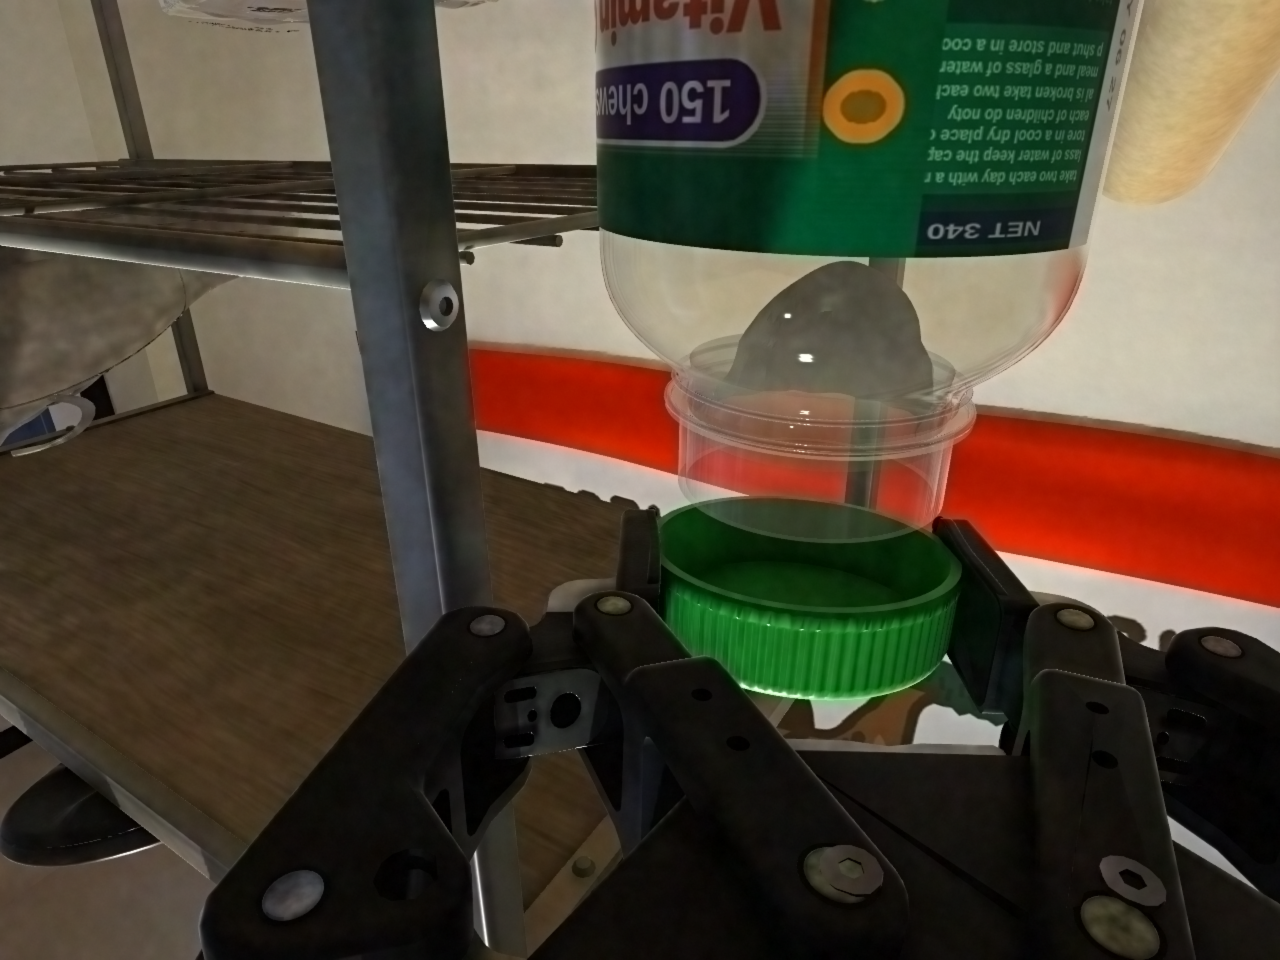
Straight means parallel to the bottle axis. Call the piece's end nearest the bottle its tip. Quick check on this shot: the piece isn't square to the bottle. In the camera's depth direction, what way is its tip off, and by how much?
Away from the camera, 7°

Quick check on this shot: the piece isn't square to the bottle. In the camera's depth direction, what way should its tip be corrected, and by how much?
Toward the camera, 7°

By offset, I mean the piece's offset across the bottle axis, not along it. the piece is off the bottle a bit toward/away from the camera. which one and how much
toward, 6.2 mm

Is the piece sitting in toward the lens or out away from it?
in

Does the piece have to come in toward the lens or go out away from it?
out
